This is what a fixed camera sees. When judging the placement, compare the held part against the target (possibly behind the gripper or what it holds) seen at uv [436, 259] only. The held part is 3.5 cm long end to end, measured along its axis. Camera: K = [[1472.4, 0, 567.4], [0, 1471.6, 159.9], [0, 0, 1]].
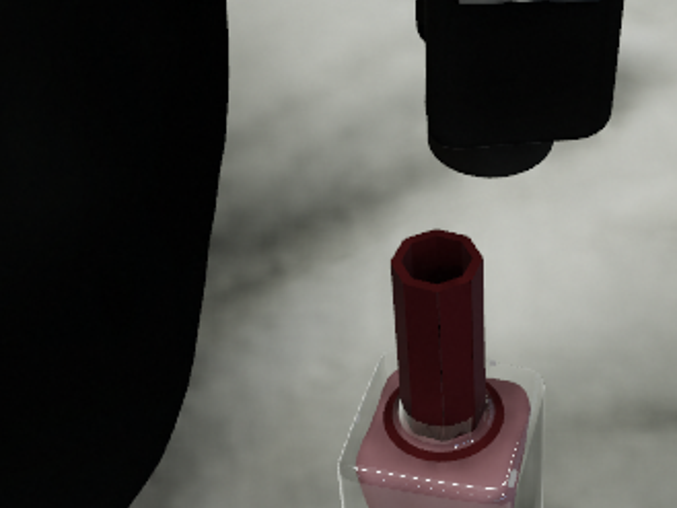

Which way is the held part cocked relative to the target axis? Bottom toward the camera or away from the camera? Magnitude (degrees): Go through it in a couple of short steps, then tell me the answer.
Bottom at (490, 138)
10 mm back along its center line: (491, 78)
If it were straight, that would be at (489, 77)
The difference has a component of 1.1 px toward the camera
At about 4.56 px/mm, that's 1.1 / 4.56 = 0.2 mm
Its top leans asin(0.2 / 10) = 1° that way, so its bottom points away from the camera
So: Away, 1°
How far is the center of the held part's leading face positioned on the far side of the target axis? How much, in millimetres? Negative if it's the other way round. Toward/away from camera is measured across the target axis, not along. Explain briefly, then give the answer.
Bottom at (490, 138), target at (436, 259)
Gap along the axis ≈ 17.6 mm
Pushed straight on, it lands at (492, 236)
Its miss has a component of 21.2 px away from the camera
Scale that way ≈ 4.85 px/mm
Offset = 21.2 / 4.85 = 4.4 mm
So: 4.4
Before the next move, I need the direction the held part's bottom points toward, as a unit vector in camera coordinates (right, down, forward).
[-0.04, 0.76, 0.65]
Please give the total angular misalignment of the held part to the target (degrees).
2°
